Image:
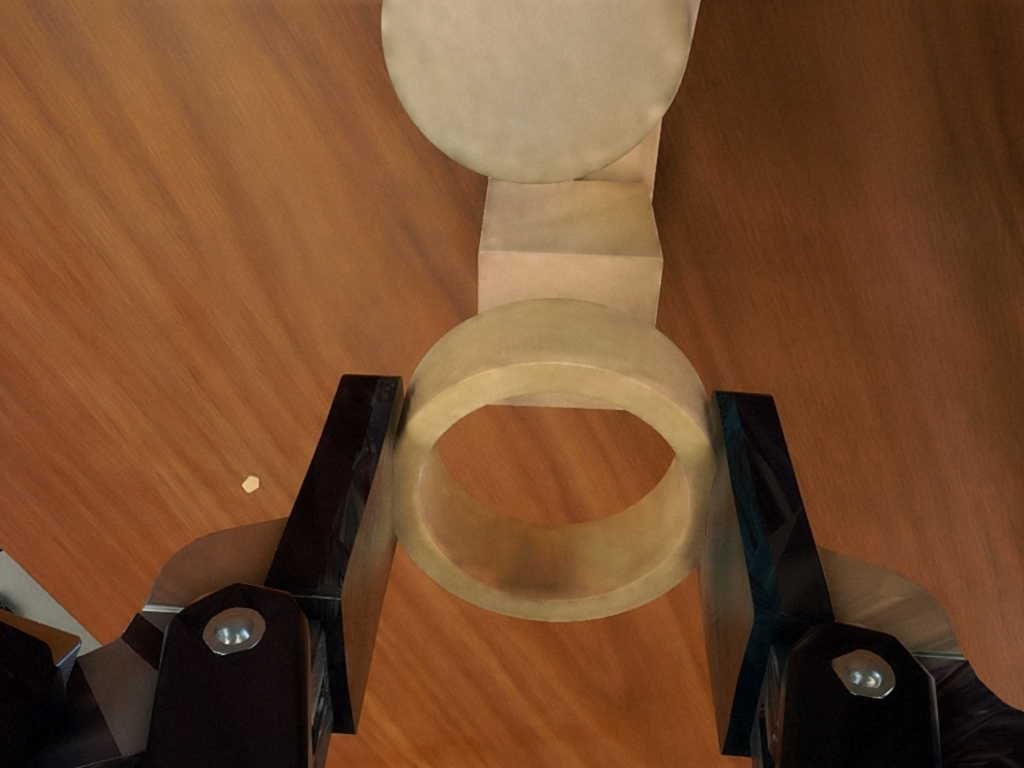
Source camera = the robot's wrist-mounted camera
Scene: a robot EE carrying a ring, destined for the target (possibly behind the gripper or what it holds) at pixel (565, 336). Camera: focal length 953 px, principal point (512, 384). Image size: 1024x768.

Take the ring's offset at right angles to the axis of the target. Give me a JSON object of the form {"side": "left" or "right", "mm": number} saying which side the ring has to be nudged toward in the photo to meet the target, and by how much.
{"side": "right", "mm": 2}
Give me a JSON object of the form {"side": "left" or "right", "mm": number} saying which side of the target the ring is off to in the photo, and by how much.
{"side": "left", "mm": 2}
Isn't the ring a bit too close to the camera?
Yes
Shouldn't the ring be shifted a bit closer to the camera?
No
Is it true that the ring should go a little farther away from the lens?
Yes
